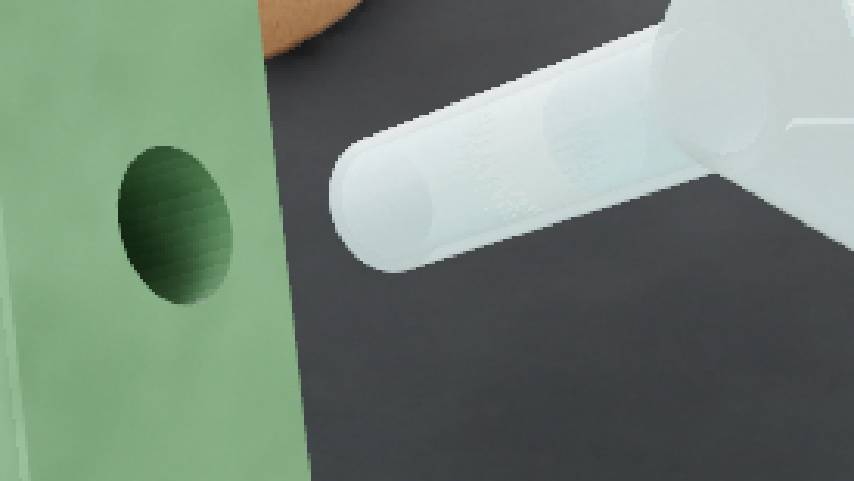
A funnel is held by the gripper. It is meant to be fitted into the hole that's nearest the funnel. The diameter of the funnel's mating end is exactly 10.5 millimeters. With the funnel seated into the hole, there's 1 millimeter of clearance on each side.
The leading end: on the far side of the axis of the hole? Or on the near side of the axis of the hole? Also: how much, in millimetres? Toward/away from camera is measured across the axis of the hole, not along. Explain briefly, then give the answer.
Leading end at x=386, y=204, hole at x=175, y=225
Gap along the axis ≈ 22.2 mm
Pushed straight in, it lands at x=172, y=262
Its miss has a component of 12.5 px to the near side
Scale that way ≈ 8.93 px/mm
Offset = 12.5 / 8.93 = 1.4 mm
Final answer: Near side, 1.4 mm
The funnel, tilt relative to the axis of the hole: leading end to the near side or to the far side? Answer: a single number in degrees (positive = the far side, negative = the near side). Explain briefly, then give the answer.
If it were straight, the funnel would be seen about 49° from end-on
It's seen about 37° from end-on
Its tail end leans 49 - 37 = 12° to the near side, so its leading end points to the far side
Final answer: 12
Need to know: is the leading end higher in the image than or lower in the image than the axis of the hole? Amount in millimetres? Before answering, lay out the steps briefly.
Leading end at x=386, y=204, hole at x=175, y=225
Gap along the axis ≈ 22.2 mm
Pushed straight in, it lands at x=172, y=262
Its miss has a component of 34.8 px toward the bottom of the picture
Scale that way ≈ 13.19 px/mm
Offset = 34.8 / 13.19 = 2.6 mm
Final answer: Lower, 2.6 mm
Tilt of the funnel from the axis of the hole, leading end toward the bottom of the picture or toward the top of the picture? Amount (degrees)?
Down, 3°
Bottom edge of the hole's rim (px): x=196, y=304
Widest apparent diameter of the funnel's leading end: 138 px
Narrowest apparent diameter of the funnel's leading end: 110 px
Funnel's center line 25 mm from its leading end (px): x=586, y=133
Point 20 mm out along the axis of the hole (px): x=367, y=172
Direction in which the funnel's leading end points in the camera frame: [-0.57, 0.23, 0.79]
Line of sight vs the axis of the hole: 47°
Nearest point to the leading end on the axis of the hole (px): x=389, y=166
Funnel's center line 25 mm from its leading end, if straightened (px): x=644, y=134
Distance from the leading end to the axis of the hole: 3.0 mm
